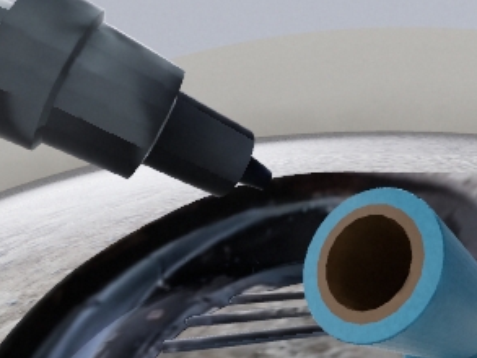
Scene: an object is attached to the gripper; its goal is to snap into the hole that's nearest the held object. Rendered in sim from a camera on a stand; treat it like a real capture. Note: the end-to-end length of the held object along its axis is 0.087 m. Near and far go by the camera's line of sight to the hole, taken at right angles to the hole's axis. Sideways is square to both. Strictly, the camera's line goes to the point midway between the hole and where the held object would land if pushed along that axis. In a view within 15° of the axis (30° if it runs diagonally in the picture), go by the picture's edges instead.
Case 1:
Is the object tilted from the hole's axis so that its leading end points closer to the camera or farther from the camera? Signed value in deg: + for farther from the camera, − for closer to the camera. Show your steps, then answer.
If it were straight, the object would be seen about 56° from end-on
It's seen about 59° from end-on
Its tail end leans 59 - 56 = 3° farther from the camera, so its leading end points closer to the camera
Final answer: -3
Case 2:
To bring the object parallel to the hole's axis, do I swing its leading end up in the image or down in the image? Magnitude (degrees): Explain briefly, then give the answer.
Leading end at (265, 179)
30 mm back along its center line: (117, 102)
If it were straight, that would be at (123, 94)
The difference has a component of 9.6 px down in the image
At about 7.11 px/mm, that's 9.6 / 7.11 = 1.4 mm
Its tail end leans asin(1.4 / 30) = 3° that way, so its leading end points up in the image
Final answer: down, 3°
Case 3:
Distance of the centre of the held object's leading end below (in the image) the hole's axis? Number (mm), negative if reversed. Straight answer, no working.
-3.5
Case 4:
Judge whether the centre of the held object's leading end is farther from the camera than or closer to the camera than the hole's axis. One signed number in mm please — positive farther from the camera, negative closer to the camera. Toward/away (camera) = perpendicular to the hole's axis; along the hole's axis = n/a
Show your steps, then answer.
Leading end at (265, 179), hole at (365, 261)
Gap along the axis ≈ 28.5 mm
Pushed straight in, it lands at (350, 233)
Its miss has a component of 27.7 px farther from the camera
Scale that way ≈ 3.4 px/mm
Offset = 27.7 / 3.4 = 8.1 mm
Final answer: 8.1
